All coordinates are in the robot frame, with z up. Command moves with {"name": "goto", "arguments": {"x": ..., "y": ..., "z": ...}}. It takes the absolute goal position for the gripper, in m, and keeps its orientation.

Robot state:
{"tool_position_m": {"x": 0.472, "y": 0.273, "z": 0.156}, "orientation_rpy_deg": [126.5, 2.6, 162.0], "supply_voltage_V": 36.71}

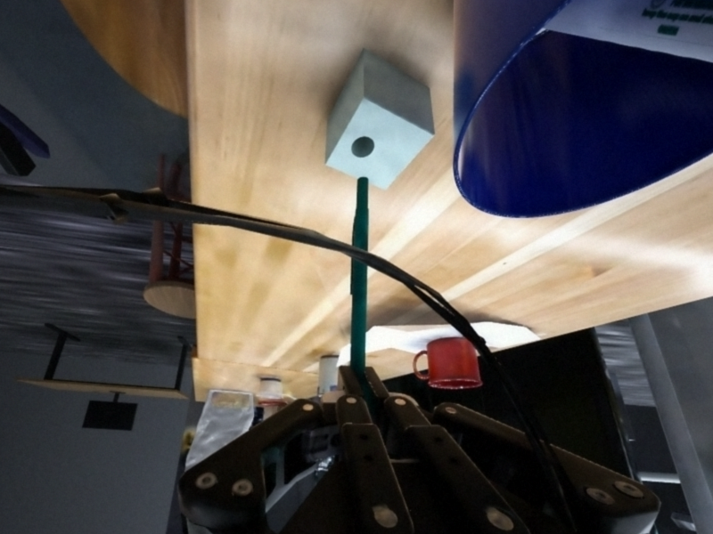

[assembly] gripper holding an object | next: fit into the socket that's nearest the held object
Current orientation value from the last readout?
[126.5, 2.6, 162.0]

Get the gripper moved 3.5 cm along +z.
{"name": "goto", "arguments": {"x": 0.472, "y": 0.273, "z": 0.191}}
